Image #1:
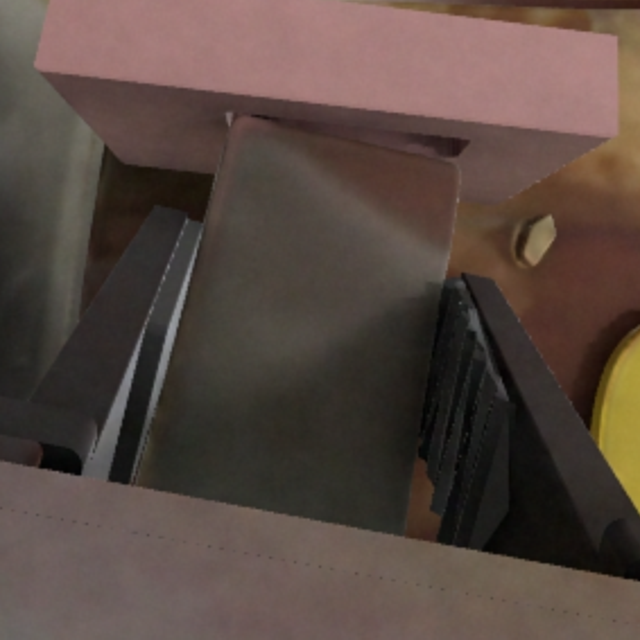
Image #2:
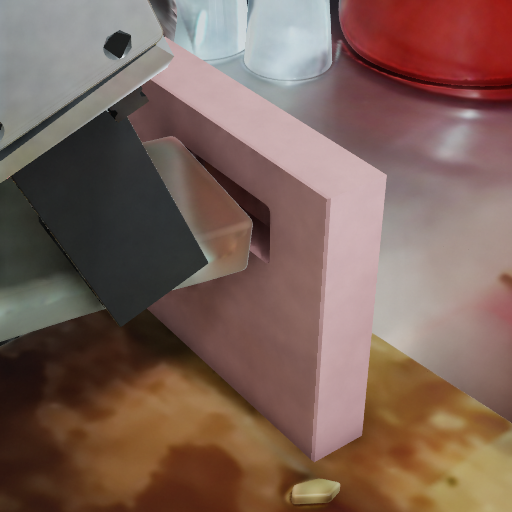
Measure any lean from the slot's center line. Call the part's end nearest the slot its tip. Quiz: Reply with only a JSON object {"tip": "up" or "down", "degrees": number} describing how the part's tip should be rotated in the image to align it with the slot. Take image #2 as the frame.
{"tip": "up", "degrees": 6}
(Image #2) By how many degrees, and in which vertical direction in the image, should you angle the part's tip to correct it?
6° up
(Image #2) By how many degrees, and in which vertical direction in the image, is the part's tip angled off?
6° down
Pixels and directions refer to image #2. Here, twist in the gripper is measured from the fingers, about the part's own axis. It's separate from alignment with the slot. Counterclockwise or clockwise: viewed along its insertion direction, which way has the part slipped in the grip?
It has slipped clockwise in the grip.
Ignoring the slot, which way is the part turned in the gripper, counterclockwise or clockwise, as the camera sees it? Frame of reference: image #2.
It's turned clockwise in the gripper.
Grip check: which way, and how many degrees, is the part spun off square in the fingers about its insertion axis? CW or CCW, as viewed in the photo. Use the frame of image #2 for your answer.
CW 3°
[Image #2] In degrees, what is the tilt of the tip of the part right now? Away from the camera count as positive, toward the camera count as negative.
-2°
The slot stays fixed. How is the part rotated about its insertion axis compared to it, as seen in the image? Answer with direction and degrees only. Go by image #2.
clockwise 7 degrees
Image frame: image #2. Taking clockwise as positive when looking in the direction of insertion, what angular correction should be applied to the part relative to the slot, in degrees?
-7°
